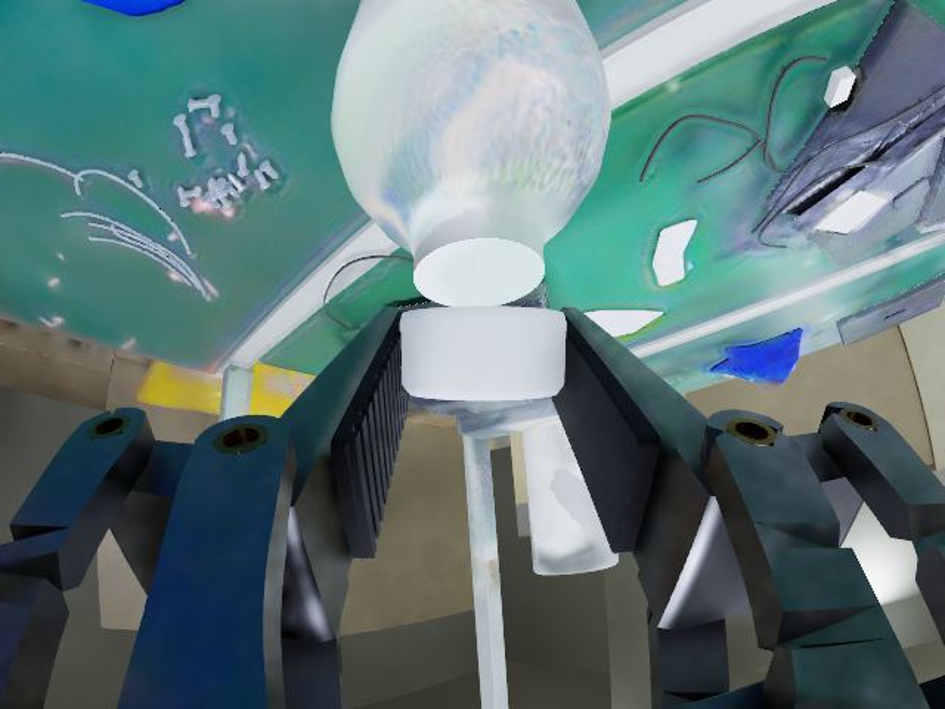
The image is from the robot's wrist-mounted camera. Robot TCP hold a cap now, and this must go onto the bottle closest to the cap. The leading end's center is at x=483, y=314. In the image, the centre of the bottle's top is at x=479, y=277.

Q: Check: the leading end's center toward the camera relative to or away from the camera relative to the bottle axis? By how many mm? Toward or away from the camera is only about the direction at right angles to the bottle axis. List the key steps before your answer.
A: Leading end at x=483, y=314, bottle at x=479, y=277
Gap along the axis ≈ 9.7 mm
Pushed straight on, it lands at x=479, y=276
Its miss has a component of 0.4 px toward the camera
Scale that way ≈ 2.29 px/mm
Offset = 0.4 / 2.29 = 0.2 mm
=> toward, 0.2 mm
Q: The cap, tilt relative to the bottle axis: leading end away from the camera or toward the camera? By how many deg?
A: toward, 22°
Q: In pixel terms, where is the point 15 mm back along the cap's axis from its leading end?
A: x=483, y=383
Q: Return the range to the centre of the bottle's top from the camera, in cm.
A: 10.2 cm
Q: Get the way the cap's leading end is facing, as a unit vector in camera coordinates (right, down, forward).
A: [0.00, -1.00, 0.00]
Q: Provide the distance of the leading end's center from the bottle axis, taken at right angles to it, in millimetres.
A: 0.2 mm
